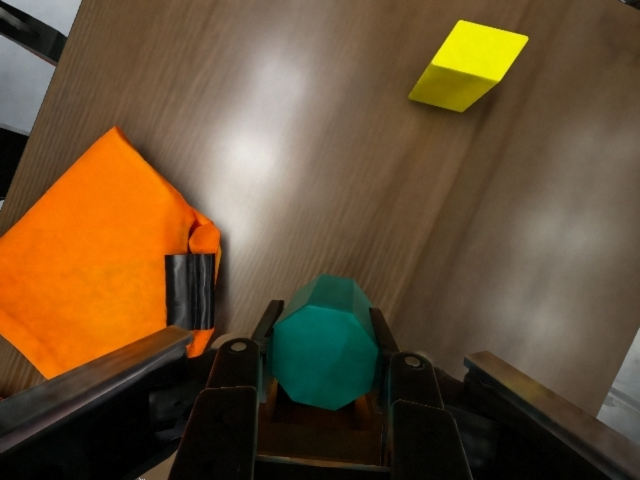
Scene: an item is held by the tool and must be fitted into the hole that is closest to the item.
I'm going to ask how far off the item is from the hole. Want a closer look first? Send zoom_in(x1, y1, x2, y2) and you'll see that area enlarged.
zoom_in(160, 220, 420, 480)
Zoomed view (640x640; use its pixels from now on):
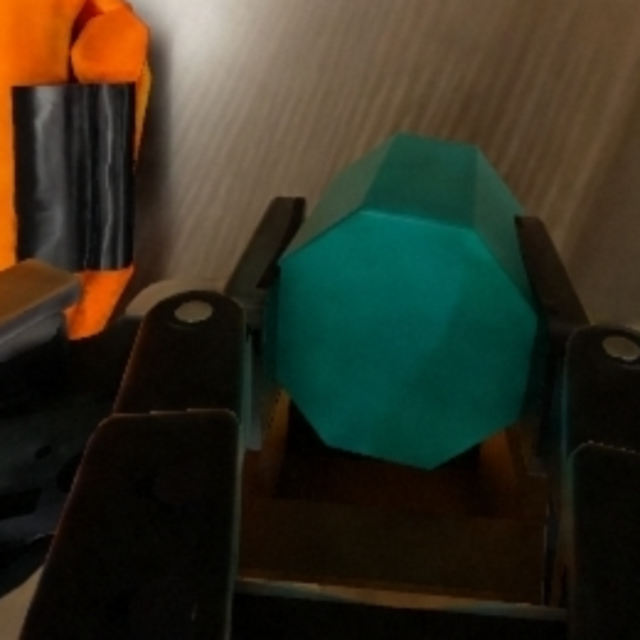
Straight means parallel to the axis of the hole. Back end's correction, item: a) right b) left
b
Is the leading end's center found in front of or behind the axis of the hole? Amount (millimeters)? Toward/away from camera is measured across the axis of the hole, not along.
4.9 mm in front
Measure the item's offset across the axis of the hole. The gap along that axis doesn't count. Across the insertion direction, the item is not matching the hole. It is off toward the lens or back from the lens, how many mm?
Toward the lens, 4.9 mm.
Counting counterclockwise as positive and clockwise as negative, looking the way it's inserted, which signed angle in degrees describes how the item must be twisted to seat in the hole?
6.7°
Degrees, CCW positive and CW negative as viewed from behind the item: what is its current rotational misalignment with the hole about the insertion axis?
-6.7°
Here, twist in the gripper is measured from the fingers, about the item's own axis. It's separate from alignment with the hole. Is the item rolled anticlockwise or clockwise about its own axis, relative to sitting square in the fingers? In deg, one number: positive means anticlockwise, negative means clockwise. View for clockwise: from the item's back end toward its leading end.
-6.2
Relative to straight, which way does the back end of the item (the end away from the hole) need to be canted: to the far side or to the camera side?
Far side
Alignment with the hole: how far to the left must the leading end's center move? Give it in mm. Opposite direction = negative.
0.4
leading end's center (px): [396, 375]
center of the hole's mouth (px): [389, 420]
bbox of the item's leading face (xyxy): [315, 304, 454, 475]
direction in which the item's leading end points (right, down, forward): [-0.14, 0.98, 0.16]
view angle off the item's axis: 55.1°
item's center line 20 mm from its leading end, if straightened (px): [406, 261]
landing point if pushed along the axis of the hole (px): [390, 437]
